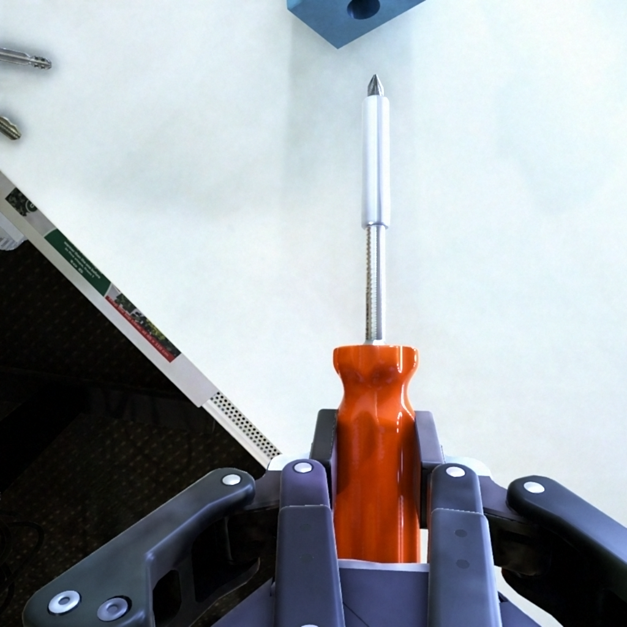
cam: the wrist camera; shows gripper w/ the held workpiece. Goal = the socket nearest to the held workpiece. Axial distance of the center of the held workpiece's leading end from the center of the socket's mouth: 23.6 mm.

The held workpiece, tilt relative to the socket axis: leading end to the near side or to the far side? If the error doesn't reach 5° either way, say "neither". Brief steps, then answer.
If it were straight, the held workpiece would be seen about 58° from end-on
It's seen about 57° from end-on
Its rear end leans 58 - 57 = 1° to the near side, so its leading end points to the far side
Answer: neither
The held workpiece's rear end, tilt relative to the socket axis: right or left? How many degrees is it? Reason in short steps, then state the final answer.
Leading end at (375, 74)
50 mm back along its center line: (375, 201)
If it were straight, that would be at (387, 201)
The difference has a component of 11.9 px left
At about 2.79 px/mm, that's 11.9 / 2.79 = 4.3 mm
Its rear end leans asin(4.3 / 50) = 5° that way, so its leading end points right
Answer: 5° left
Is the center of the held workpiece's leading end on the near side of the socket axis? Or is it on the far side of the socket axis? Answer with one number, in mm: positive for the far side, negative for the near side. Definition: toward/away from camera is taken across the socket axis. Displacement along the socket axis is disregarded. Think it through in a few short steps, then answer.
Leading end at (375, 74), socket at (363, 7)
Gap along the axis ≈ 23.6 mm
Pushed straight in, it lands at (370, 18)
Its miss has a component of 11.6 px to the far side
Scale that way ≈ 1.84 px/mm
Offset = 11.6 / 1.84 = 6.3 mm
Answer: 6.3
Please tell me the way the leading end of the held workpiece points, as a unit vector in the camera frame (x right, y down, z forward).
[0.02, -0.99, 0.15]
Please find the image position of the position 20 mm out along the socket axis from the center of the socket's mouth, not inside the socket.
(367, 56)
